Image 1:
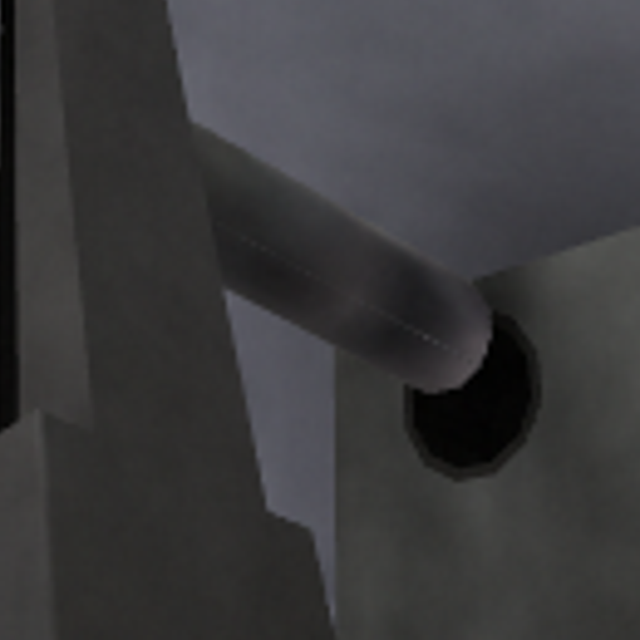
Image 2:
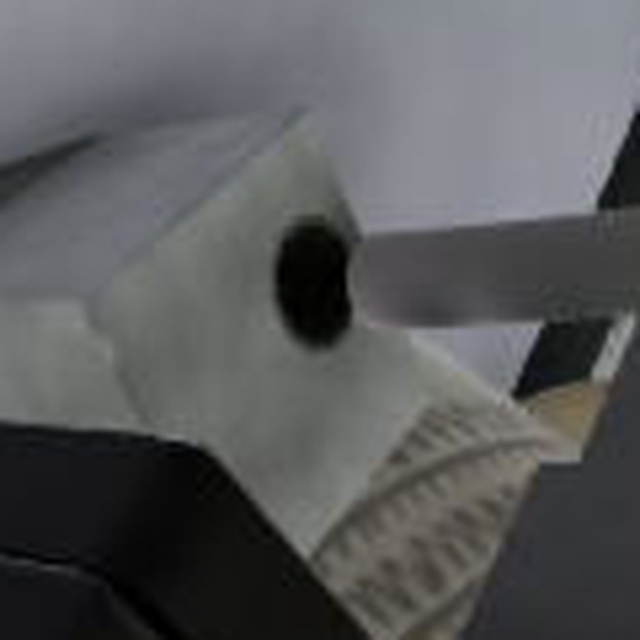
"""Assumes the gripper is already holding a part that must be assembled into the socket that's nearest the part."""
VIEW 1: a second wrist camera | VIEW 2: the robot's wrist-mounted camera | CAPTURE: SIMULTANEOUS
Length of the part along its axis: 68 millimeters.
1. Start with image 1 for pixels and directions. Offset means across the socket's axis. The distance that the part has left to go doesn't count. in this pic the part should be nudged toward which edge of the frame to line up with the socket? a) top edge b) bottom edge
b
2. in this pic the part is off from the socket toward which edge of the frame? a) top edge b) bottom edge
a
